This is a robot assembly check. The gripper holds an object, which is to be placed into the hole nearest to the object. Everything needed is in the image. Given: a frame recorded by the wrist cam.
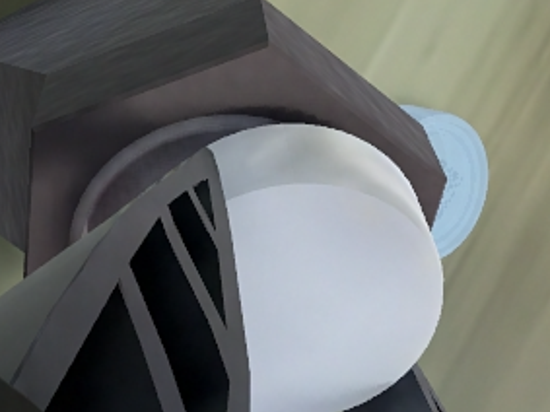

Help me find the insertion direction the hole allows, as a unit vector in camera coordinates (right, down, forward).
[-0.09, -0.55, 0.83]
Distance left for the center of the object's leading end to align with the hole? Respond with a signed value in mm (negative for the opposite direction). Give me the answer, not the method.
6.5
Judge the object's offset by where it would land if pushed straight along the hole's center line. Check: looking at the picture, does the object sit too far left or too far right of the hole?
Too far right
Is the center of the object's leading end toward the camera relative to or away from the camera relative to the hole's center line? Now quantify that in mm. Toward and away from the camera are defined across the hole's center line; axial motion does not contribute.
Toward, 3.5 mm
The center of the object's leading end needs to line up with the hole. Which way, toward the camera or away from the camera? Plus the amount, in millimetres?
Away, 3.5 mm
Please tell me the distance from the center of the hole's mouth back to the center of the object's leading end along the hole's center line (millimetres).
4.5 mm
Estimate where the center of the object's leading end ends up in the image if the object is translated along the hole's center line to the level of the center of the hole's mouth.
(280, 227)
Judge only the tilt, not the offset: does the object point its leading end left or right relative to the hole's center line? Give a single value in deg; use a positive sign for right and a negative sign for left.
-0.9
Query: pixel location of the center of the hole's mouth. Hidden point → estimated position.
(228, 257)
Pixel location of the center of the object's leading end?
(283, 248)
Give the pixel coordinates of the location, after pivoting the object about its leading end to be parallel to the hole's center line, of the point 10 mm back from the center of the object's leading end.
(291, 300)
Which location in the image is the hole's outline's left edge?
(83, 273)
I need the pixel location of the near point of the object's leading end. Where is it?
(272, 122)
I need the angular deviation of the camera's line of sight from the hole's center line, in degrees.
34.4°
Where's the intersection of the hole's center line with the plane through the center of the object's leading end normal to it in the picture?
(230, 279)
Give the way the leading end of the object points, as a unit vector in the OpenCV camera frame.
[-0.10, -0.56, 0.82]
